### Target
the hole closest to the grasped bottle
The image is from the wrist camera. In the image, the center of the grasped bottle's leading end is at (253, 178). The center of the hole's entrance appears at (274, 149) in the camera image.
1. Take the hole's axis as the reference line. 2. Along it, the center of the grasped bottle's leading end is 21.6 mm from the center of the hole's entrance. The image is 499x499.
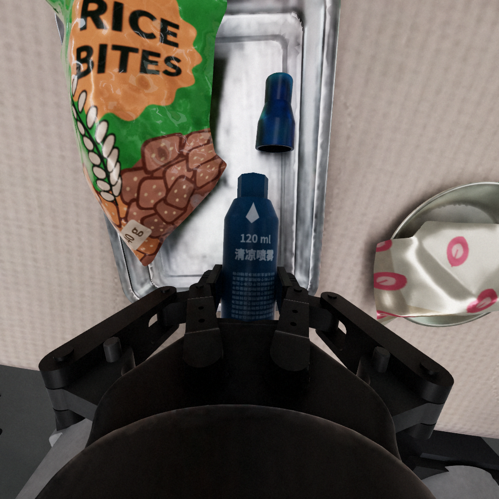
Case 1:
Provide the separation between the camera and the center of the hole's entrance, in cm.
16.4 cm
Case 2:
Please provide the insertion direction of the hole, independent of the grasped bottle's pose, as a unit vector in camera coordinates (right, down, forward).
[0.04, -0.96, -0.29]
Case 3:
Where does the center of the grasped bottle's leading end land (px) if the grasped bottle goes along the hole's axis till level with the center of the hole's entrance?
(254, 147)
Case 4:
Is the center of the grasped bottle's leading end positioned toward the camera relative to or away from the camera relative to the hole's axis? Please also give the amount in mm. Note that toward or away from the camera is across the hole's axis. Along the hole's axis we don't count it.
Unclear from this view: probably between 10.0 mm toward and 4.0 mm away. A closer look or another angle would help.
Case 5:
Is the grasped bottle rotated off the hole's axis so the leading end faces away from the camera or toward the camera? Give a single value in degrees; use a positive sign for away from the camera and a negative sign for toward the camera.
16
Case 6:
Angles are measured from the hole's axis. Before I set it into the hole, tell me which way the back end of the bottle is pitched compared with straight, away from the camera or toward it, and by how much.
Toward the camera by 16°
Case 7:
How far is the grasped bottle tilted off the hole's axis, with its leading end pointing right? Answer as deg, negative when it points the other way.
-1
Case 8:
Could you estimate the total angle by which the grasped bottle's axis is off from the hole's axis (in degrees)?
16
